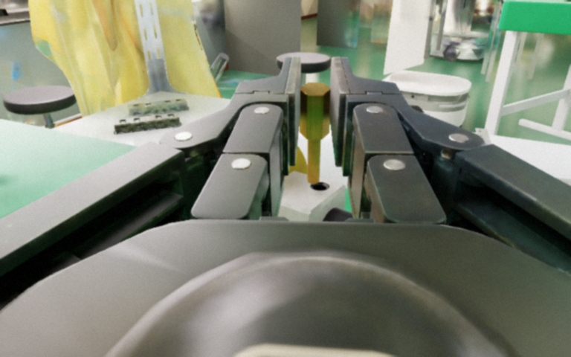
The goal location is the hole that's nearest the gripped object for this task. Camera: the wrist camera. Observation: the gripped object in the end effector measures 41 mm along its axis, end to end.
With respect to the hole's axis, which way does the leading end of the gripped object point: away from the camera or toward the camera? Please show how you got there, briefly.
If it were straight, the gripped object would be seen about 63° from end-on
It's seen about 53° from end-on
Its back end leans 63 - 53 = 10° toward the camera, so its leading end points away from the camera
Final answer: away

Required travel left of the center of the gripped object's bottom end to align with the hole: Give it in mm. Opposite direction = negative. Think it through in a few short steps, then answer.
Leading end at (313, 181), hole at (319, 186)
Gap along the axis ≈ 3.4 mm
Pushed straight in, it lands at (313, 189)
Its miss has a component of 6.7 px left
Scale that way ≈ 2.44 px/mm
Offset = 6.7 / 2.44 = 2.7 mm
Final answer: -2.7

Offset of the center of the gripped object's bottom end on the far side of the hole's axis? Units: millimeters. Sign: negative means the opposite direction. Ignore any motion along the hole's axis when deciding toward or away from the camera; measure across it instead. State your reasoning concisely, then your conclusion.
Leading end at (313, 181), hole at (319, 186)
Gap along the axis ≈ 3.4 mm
Pushed straight in, it lands at (313, 189)
Its miss has a component of 3.0 px toward the camera
Scale that way ≈ 1.12 px/mm
Offset = 3.0 / 1.12 = 2.7 mm
Final answer: -2.7

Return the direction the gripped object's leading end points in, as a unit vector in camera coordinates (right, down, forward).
[0.02, 0.80, 0.60]

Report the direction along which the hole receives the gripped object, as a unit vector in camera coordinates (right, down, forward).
[0.01, 0.90, 0.44]
